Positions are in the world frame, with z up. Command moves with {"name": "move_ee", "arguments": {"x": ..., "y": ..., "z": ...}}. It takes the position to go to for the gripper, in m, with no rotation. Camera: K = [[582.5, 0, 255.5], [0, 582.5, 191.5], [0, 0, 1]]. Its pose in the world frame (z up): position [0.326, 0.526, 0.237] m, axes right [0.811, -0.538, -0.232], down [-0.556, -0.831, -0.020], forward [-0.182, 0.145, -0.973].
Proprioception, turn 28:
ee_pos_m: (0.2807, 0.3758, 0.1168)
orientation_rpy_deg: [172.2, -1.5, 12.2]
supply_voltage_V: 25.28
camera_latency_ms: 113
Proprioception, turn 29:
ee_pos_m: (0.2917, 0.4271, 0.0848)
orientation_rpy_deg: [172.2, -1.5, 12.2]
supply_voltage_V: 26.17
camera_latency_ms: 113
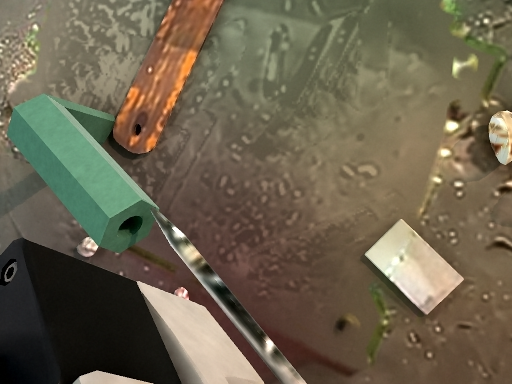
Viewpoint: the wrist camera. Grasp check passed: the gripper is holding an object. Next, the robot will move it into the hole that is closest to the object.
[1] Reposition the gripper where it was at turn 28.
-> {"name": "move_ee", "arguments": {"x": 0.2807, "y": 0.3758, "z": 0.1168}}
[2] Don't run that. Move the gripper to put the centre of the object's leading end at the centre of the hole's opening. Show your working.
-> Now at (0.2917, 0.4271, 0.0848)
Move by (-0.0101, -0.0005, -0.0015)
x: 0.2917 - 0.0101 = 0.2816
y: 0.4271 - 0.0005 = 0.4266
z: 0.0848 - 0.0015 = 0.0833
Final answer: {"name": "move_ee", "arguments": {"x": 0.2816, "y": 0.4266, "z": 0.0833}}
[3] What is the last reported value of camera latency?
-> 113 ms
